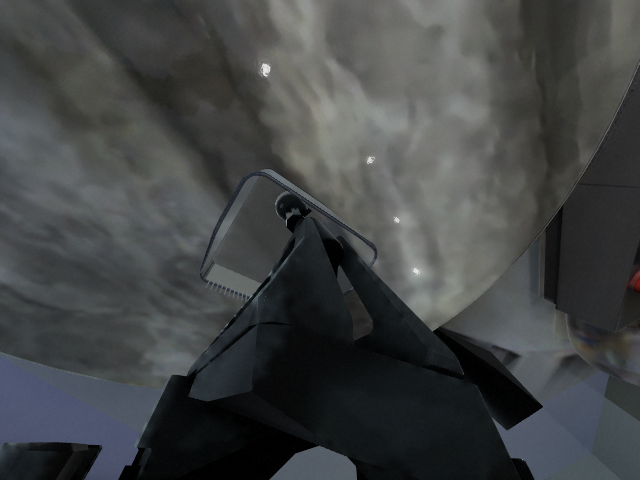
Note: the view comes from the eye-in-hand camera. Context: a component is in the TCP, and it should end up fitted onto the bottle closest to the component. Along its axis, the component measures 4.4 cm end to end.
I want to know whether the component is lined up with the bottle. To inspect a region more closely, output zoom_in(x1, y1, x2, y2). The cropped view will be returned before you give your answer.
zoom_in(250, 180, 350, 280)
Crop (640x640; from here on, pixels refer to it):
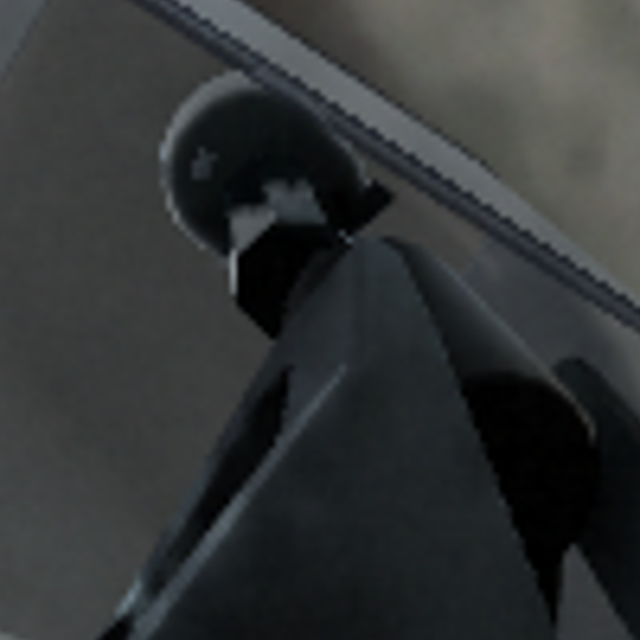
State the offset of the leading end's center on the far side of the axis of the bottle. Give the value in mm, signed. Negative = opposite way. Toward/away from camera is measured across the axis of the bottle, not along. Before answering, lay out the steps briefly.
Leading end at (375, 329), bottle at (298, 281)
Gap along the axis ≈ 19.2 mm
Pushed straight on, it lands at (352, 280)
Its miss has a component of 19.2 px away from the camera
Scale that way ≈ 7.9 px/mm
Offset = 19.2 / 7.9 = 2.4 mm
Answer: 2.4
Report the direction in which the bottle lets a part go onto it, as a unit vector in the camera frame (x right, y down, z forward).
[-0.20, -0.35, 0.91]
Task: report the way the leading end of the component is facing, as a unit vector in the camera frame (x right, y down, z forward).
[-0.26, -0.32, 0.91]
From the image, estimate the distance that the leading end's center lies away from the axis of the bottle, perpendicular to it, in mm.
6.5 mm
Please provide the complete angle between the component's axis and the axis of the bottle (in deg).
4 degrees
